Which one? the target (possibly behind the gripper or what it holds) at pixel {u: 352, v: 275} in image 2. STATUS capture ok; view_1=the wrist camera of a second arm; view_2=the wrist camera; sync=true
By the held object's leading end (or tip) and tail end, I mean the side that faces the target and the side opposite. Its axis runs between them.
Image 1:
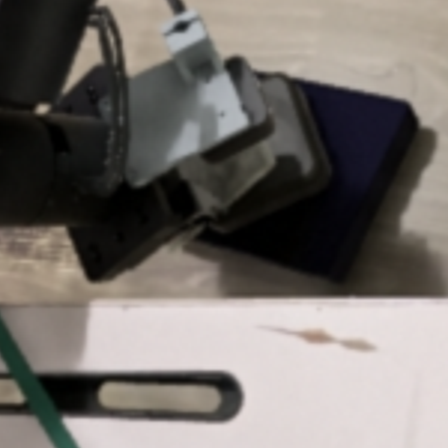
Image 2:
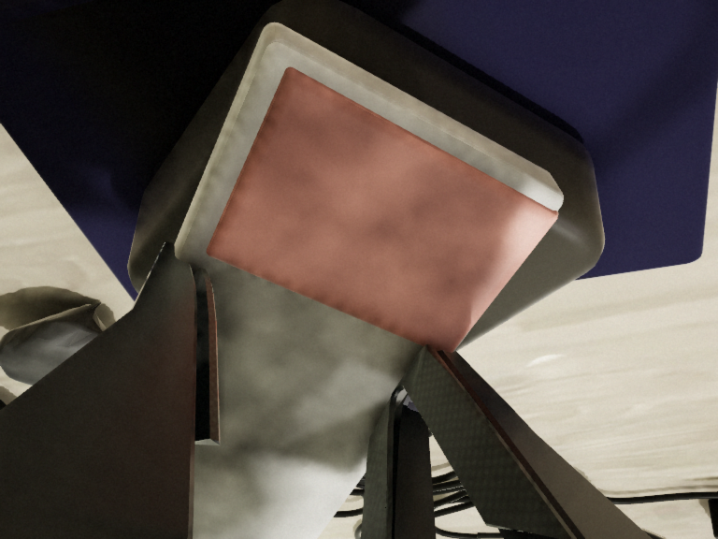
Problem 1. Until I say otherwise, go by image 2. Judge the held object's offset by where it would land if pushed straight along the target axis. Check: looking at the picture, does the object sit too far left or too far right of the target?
Too far left
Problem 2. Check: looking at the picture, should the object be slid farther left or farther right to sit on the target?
Farther right
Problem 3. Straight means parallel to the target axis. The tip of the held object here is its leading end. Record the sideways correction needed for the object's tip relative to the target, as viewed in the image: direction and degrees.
Right, 7.3°
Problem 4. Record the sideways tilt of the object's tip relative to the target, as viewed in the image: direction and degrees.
Left, 7.3°
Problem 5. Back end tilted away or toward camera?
toward
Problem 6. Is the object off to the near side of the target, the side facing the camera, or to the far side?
near
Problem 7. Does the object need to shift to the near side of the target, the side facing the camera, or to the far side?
far
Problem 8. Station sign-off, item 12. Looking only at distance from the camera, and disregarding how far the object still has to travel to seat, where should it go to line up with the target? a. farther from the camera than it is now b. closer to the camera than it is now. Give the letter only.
a
